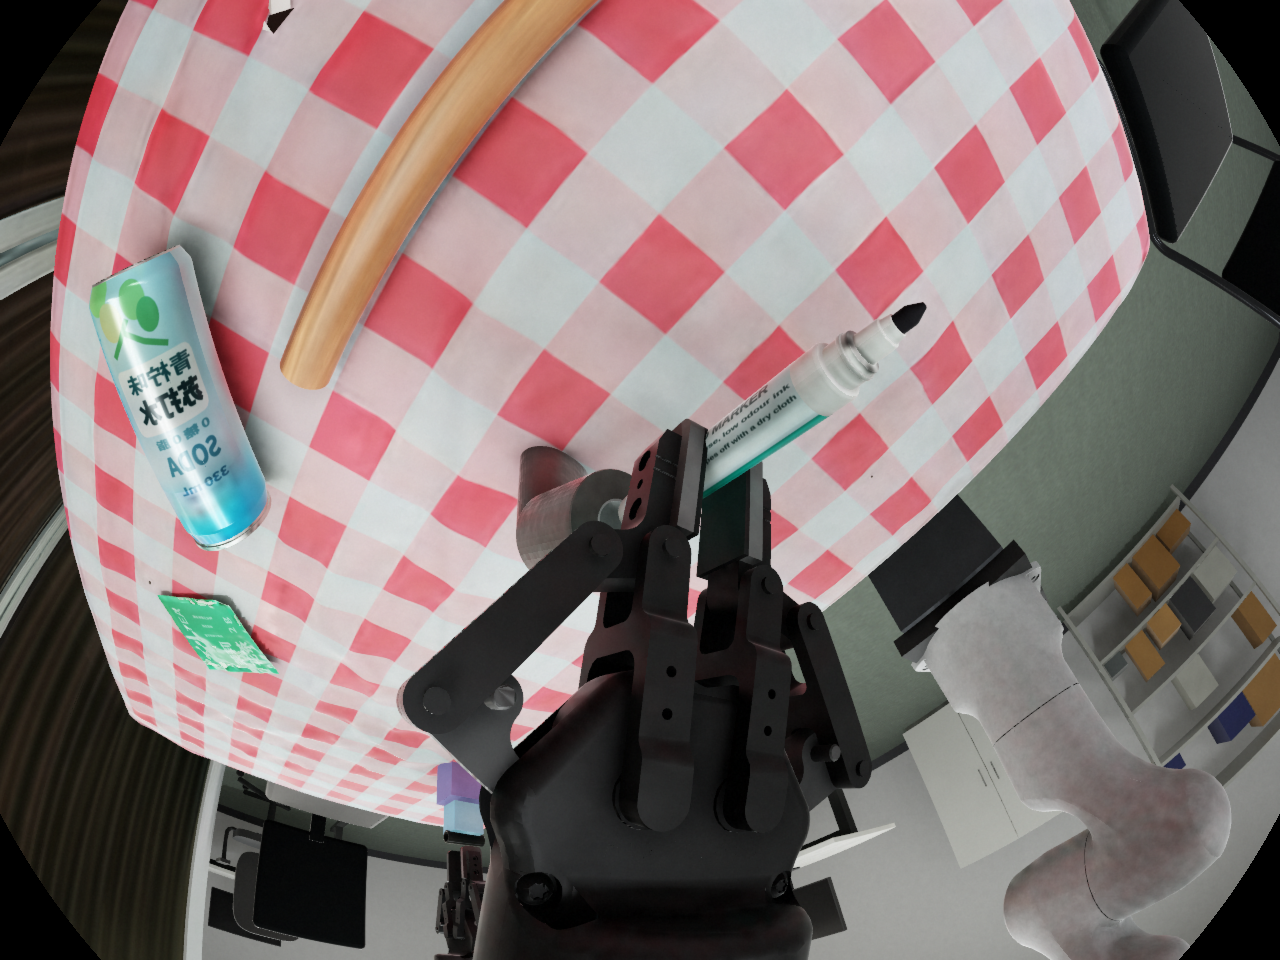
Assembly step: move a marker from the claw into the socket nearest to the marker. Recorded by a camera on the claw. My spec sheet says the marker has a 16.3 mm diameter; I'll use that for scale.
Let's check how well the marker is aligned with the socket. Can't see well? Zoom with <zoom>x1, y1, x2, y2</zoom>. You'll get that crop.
<zoom>570, 380, 780, 590</zoom>
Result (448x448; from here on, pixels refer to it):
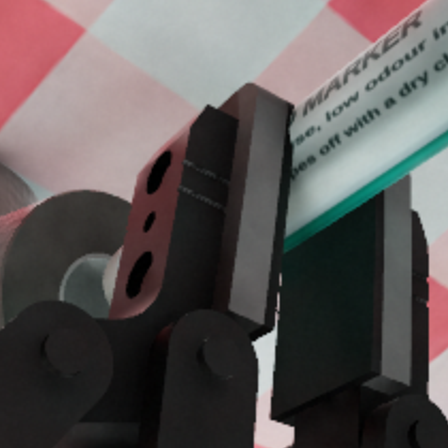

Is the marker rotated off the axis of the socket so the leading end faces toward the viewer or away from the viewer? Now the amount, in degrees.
5 degrees away

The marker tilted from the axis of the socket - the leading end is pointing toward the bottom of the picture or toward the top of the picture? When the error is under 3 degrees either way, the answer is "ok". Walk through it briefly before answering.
Leading end at [138, 290]
50 mm back along its center line: [311, 167]
If it were straight, that would be at [355, 234]
The difference has a component of 76.0 px toward the top of the picture
At about 7.06 px/mm, that's 76.0 / 7.06 = 10.8 mm
Its rear end leans asin(10.8 / 50) = 12° that way, so its leading end points toward the bottom of the picture
Answer: Down

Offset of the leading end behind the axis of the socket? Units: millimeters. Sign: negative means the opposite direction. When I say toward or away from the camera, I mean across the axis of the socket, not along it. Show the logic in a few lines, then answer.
Leading end at [138, 290], socket at [103, 305]
Gap along the axis ≈ 6.3 mm
Pushed straight in, it lands at [117, 296]
Its miss has a component of 16.0 px away from the viewer
Scale that way ≈ 4.39 px/mm
Offset = 16.0 / 4.39 = 3.6 mm
Answer: 3.6
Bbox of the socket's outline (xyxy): [63, 257, 141, 353]
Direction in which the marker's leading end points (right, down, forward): [-0.49, 0.40, 0.77]
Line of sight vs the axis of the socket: 37 degrees
